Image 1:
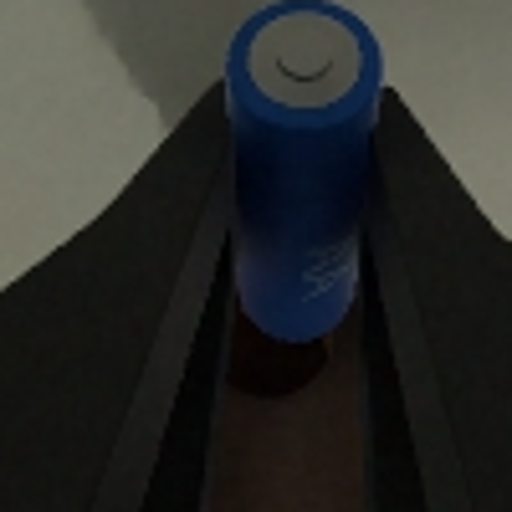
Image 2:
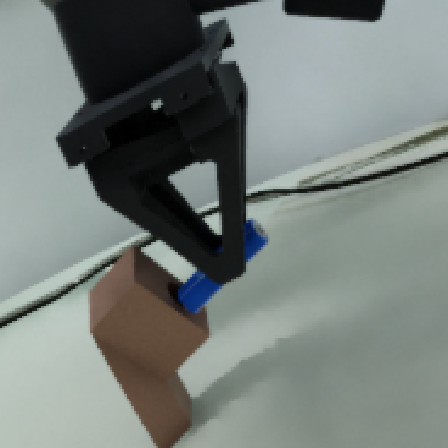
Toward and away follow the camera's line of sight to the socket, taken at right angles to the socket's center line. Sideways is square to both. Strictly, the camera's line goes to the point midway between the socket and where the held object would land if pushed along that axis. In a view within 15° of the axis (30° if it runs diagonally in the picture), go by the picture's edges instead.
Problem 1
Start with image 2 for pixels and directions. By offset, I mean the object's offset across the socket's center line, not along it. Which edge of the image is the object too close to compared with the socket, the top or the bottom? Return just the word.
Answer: bottom
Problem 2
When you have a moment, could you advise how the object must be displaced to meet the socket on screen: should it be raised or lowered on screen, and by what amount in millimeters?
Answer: Raised, 5.6 mm
